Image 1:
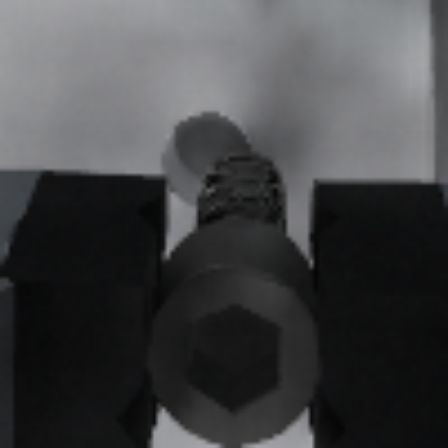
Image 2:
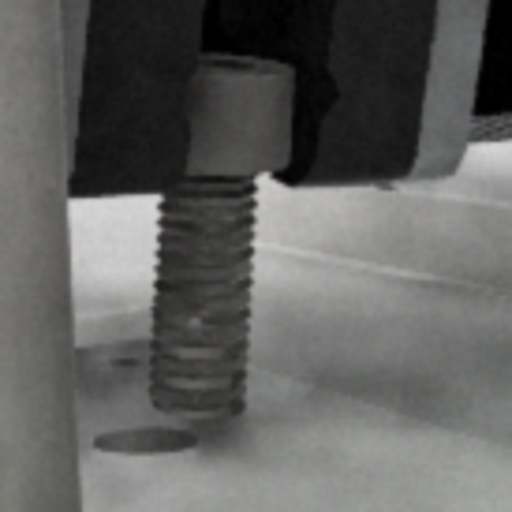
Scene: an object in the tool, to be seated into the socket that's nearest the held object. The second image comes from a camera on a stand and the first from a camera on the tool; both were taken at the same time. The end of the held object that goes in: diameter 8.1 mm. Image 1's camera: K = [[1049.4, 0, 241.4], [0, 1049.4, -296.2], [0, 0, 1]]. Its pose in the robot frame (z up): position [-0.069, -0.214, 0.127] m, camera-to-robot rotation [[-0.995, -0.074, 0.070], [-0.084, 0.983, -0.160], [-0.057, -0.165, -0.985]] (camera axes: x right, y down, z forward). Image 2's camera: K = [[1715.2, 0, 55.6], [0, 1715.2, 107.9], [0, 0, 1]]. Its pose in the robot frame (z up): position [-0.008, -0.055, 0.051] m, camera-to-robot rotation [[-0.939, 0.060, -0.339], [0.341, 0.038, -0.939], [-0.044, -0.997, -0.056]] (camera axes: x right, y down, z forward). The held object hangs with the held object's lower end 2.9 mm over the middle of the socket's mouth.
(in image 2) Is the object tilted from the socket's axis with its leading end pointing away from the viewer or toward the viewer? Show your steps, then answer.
If it were straight, the object would be seen about 77° from end-on
It's seen about 72° from end-on
Its back end leans 77 - 72 = 5° toward the viewer, so its leading end points away from the viewer
=> away
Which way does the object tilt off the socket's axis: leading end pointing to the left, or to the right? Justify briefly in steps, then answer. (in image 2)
Leading end at [196, 403]
20 mm back along its center line: [209, 165]
If it were straight, that would be at [186, 162]
The difference has a component of 21.7 px to the right
At about 12.31 px/mm, that's 21.7 / 12.31 = 1.8 mm
Its back end leans asin(1.8 / 20) = 5° that way, so its leading end points to the left
=> left
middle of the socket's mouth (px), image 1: [207, 159]
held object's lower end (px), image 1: [242, 190]
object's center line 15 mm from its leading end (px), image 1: [239, 265]
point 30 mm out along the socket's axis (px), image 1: [170, 267]
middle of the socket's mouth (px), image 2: [146, 439]
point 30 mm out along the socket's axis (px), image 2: [131, 78]
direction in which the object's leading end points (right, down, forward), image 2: [-0.04, 0.99, 0.15]
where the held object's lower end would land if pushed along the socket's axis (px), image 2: [197, 438]
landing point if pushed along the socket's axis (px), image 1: [244, 182]
